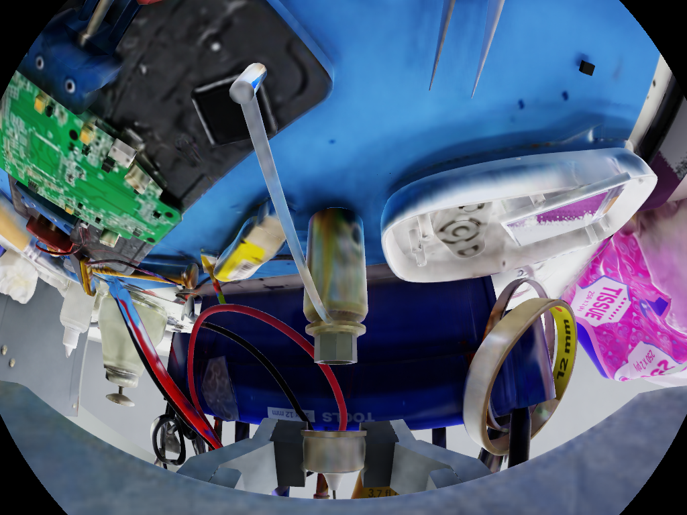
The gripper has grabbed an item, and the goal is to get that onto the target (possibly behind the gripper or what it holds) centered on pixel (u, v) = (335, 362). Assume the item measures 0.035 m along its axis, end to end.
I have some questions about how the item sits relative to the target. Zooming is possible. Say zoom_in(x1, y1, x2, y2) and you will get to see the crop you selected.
zoom_in(190, 275, 430, 515)
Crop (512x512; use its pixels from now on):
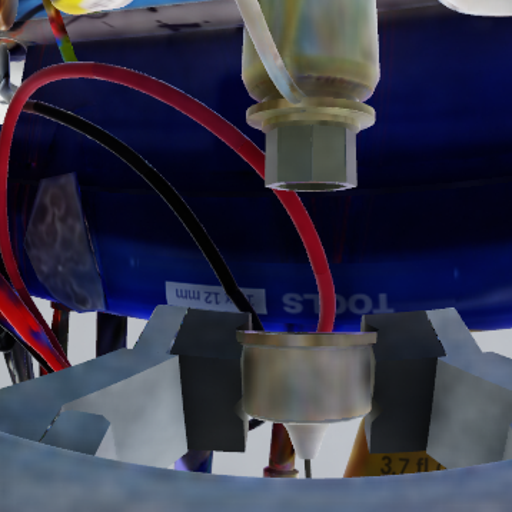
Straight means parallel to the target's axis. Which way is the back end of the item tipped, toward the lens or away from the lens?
Toward the lens
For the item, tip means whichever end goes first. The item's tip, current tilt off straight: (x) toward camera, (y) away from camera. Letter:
y
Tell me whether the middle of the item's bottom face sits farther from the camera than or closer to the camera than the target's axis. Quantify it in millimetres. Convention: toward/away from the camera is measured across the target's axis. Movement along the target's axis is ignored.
Closer, 1.9 mm
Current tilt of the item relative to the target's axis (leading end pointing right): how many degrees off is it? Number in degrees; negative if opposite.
0.6
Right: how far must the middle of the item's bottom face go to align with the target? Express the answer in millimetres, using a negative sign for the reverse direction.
0.8
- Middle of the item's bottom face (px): x=306, y=333
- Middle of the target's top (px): x=311, y=186
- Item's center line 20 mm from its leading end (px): x=306, y=462
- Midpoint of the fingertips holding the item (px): x=306, y=345
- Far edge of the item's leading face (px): x=306, y=332
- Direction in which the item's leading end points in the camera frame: [-0.01, -0.80, 0.60]
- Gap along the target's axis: 22.3 mm
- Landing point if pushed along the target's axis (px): x=305, y=185
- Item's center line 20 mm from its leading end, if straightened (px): x=308, y=457
